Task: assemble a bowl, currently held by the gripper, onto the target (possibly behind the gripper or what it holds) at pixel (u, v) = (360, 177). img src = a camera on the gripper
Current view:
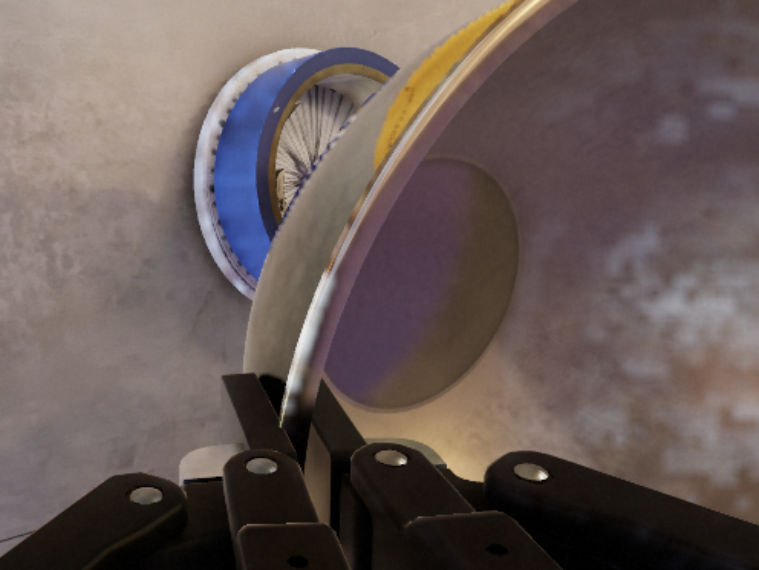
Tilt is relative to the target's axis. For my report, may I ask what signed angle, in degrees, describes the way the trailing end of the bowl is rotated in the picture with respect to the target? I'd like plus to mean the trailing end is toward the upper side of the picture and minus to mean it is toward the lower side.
-14°
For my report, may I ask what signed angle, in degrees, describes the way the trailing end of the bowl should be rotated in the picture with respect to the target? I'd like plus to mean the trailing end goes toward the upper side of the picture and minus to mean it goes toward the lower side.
+14°
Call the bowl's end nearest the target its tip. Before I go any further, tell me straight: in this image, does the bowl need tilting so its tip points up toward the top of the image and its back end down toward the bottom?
No
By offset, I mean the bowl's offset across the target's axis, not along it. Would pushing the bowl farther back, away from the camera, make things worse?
No
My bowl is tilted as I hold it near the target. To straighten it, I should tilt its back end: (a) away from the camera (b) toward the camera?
a
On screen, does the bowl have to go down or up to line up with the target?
Up
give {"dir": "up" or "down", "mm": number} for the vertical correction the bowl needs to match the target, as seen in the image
{"dir": "up", "mm": 36}
